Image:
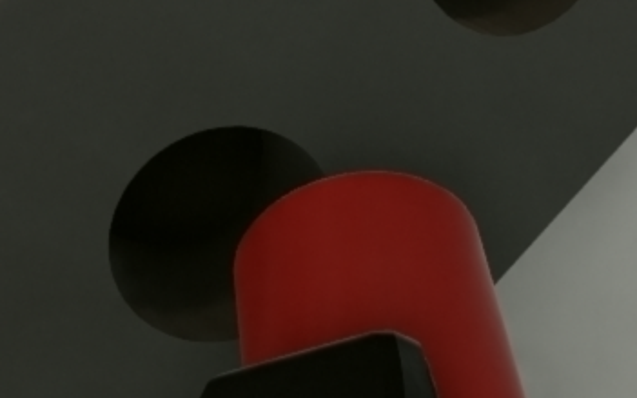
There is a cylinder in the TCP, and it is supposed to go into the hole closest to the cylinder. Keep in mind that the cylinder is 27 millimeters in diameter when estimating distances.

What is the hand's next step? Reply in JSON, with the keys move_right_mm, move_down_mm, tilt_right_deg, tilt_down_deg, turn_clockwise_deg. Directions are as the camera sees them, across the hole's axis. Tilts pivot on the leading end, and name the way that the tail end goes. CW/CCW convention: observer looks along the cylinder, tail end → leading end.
{"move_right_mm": -9.9, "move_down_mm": 3.7, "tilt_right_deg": 12, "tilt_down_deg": -24, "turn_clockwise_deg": 0}
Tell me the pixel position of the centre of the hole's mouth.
[227, 237]
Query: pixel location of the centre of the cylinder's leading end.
[356, 252]
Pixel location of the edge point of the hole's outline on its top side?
[218, 127]
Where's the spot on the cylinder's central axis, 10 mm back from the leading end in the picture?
[370, 324]
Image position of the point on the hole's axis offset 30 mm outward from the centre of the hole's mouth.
[308, 350]
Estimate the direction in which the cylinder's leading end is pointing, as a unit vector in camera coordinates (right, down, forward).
[-0.20, -0.71, 0.67]
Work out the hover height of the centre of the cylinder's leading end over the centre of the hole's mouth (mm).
18.1 mm
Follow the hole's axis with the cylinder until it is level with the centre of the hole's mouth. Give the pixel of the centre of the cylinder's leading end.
[303, 195]
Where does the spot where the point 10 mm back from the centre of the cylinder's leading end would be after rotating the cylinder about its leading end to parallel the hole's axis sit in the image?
[392, 289]
